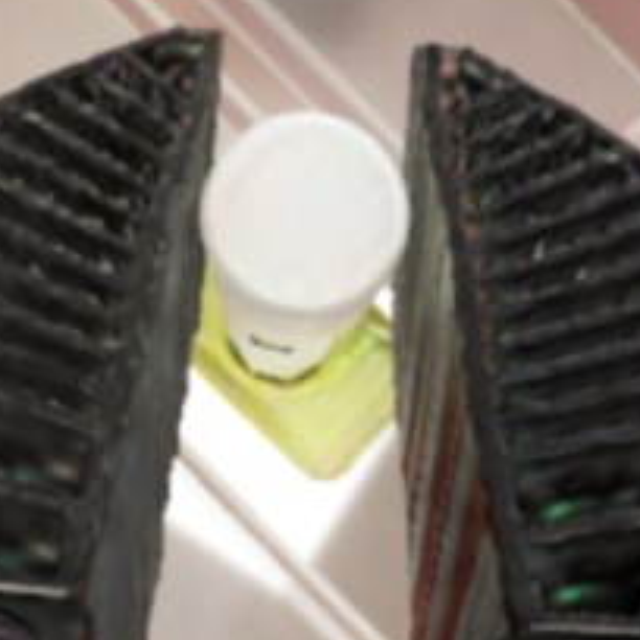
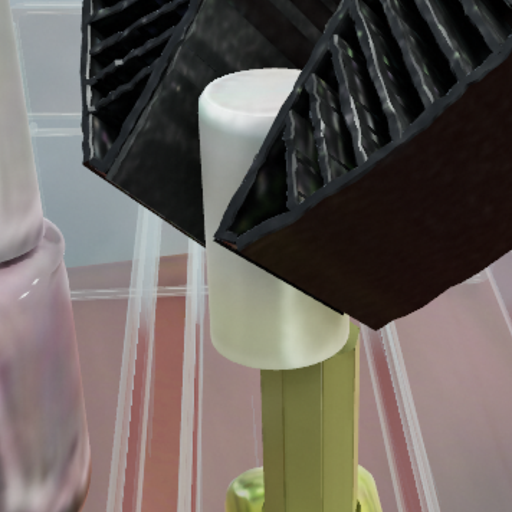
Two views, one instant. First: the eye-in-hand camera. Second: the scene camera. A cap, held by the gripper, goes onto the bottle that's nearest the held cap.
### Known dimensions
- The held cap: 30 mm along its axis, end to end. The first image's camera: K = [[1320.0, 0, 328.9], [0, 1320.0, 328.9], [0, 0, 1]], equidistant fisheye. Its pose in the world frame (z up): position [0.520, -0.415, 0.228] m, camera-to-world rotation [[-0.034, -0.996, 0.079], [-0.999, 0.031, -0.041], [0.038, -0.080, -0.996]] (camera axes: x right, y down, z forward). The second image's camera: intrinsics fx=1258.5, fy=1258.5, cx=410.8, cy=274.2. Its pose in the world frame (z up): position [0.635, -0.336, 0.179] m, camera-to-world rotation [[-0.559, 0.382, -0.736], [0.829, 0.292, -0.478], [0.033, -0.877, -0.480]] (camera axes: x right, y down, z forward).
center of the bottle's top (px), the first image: (282, 306)
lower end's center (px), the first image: (297, 265)
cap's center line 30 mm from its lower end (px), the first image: (305, 210)
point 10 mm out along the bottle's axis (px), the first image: (282, 295)
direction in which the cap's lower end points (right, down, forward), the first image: [-0.05, 0.09, 1.00]
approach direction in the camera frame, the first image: [-0.04, 0.08, 1.00]
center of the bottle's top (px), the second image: (310, 334)
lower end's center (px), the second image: (280, 332)
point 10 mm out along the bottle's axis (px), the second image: (309, 261)
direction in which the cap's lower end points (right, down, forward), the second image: [-0.02, 0.88, 0.48]
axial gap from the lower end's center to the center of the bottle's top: 2 mm
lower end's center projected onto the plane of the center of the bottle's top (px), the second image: (280, 343)
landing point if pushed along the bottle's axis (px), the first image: (296, 267)

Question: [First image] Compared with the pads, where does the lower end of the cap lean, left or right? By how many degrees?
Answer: 0°

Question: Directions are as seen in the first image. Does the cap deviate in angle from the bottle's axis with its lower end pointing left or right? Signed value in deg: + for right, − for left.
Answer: 0

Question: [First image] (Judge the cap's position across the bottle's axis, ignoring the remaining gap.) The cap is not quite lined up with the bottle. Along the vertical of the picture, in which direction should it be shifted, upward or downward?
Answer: Downward

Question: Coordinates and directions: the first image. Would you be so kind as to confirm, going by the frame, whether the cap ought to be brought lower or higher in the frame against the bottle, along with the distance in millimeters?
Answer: Lower, 4 mm

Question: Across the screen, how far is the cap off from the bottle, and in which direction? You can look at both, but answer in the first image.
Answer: 1 mm to the right

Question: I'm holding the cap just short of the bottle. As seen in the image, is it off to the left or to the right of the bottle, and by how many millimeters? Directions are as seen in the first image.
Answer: To the right, 1 mm

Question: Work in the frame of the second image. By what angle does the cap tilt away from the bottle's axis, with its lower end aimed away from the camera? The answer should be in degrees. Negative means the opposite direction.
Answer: 0
